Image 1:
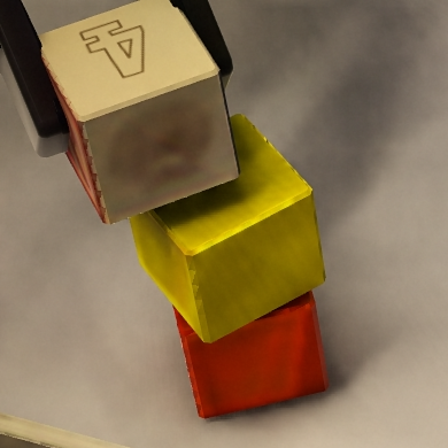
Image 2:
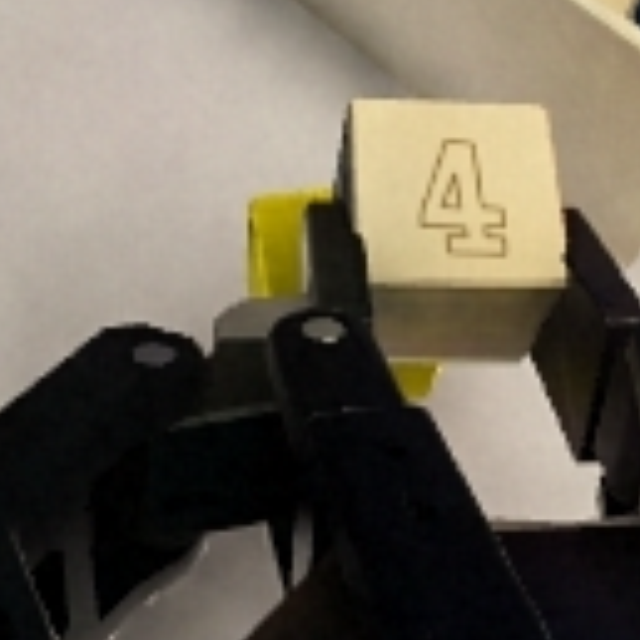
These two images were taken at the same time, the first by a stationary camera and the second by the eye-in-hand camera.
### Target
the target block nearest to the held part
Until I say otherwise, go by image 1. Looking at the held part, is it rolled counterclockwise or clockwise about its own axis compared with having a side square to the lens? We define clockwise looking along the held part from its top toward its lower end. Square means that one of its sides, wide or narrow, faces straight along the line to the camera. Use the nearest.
Counterclockwise

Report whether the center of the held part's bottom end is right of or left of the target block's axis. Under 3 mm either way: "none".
Left

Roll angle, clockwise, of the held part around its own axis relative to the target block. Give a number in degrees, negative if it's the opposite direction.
9

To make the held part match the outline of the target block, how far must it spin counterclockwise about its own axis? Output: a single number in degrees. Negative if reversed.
9

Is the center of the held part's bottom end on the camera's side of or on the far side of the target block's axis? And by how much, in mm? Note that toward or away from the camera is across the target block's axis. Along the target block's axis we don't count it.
Far side, 4 mm

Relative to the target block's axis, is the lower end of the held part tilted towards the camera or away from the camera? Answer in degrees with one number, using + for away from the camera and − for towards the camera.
-2

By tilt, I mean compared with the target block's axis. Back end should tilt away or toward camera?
toward
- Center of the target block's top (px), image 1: (214, 180)
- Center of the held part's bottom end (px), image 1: (149, 160)
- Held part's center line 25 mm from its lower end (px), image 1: (127, 66)
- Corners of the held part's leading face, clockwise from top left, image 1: (58, 143), (191, 94), (243, 178), (106, 229)
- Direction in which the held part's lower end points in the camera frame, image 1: [0.09, 0.71, 0.70]
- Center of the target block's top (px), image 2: (351, 261)
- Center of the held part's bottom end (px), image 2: (425, 279)
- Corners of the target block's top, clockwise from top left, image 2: (247, 193), (420, 175), (460, 333), (274, 357)
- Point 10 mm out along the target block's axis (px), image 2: (358, 230)
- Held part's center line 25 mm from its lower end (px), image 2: (453, 200)
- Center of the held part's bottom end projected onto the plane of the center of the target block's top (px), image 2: (420, 296)
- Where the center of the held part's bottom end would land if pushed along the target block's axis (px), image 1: (154, 180)
